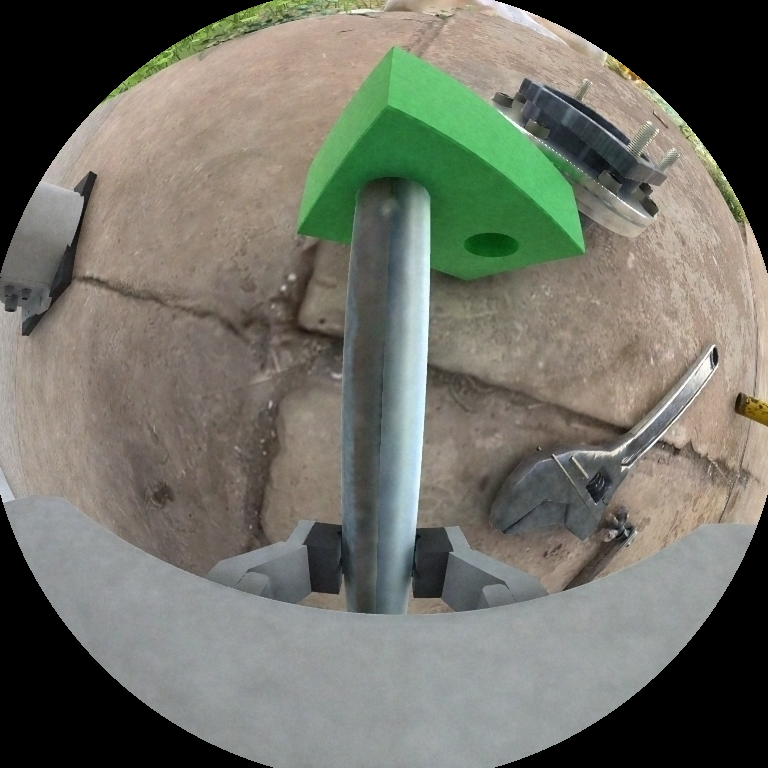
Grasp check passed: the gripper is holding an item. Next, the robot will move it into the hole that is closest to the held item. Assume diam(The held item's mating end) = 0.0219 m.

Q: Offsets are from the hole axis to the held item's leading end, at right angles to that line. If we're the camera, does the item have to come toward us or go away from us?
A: away from us
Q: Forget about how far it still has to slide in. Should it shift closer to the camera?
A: No
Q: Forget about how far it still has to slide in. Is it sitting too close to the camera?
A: Yes
